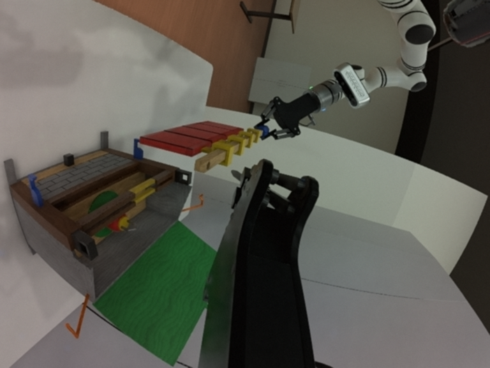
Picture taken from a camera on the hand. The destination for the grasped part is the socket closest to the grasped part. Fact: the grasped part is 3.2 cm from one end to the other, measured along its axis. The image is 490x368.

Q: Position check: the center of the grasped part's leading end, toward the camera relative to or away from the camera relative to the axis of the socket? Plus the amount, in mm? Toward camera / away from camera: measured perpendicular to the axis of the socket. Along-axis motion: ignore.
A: Can't tell exactly from this view: somewhere between 5.0 mm toward and 5.0 mm away. I'd look again from closer, or from another side.
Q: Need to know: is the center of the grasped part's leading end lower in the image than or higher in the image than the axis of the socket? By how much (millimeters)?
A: 0.9 mm higher
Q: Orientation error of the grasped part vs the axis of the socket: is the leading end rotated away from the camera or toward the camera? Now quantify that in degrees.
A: Unclear from this view: probably between 6 deg toward and 34 deg away. A closer look or another angle would help.
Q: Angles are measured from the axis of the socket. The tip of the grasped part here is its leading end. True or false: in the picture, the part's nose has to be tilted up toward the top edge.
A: False
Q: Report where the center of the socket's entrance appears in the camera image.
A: (208, 165)
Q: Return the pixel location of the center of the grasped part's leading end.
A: (231, 170)
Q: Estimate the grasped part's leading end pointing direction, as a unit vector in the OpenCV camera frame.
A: [-0.72, -0.54, 0.43]
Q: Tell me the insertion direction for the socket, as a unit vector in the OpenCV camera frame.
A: [-0.95, -0.26, 0.17]
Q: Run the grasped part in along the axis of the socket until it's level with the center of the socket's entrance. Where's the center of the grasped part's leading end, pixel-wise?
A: (207, 164)
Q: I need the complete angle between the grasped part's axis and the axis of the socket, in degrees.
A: 26
